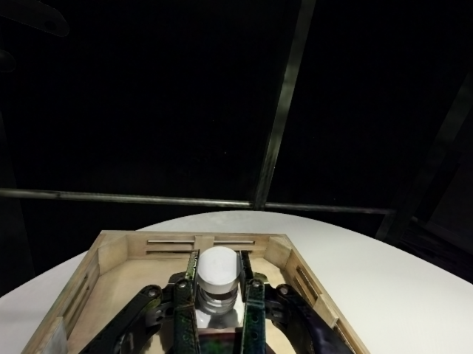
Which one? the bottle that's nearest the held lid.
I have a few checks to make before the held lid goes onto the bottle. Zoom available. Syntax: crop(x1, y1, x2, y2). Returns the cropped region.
crop(180, 230, 280, 330)
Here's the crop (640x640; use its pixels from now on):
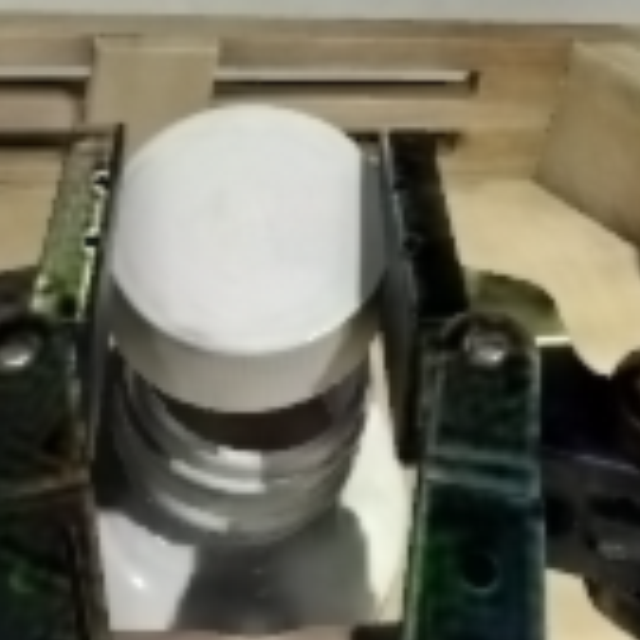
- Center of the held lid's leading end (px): [247, 273]
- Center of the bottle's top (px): [252, 347]
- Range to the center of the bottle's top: 20.4 cm
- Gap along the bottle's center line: 0.013 m
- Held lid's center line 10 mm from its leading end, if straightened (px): [258, 217]
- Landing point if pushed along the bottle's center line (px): [232, 343]
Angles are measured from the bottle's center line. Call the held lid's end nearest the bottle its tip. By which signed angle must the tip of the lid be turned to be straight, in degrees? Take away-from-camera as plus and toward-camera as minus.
-7°
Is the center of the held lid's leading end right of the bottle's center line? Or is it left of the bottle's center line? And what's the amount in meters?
Left, 0.003 m
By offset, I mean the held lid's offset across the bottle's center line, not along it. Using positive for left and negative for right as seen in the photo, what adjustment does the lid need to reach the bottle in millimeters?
-3 mm
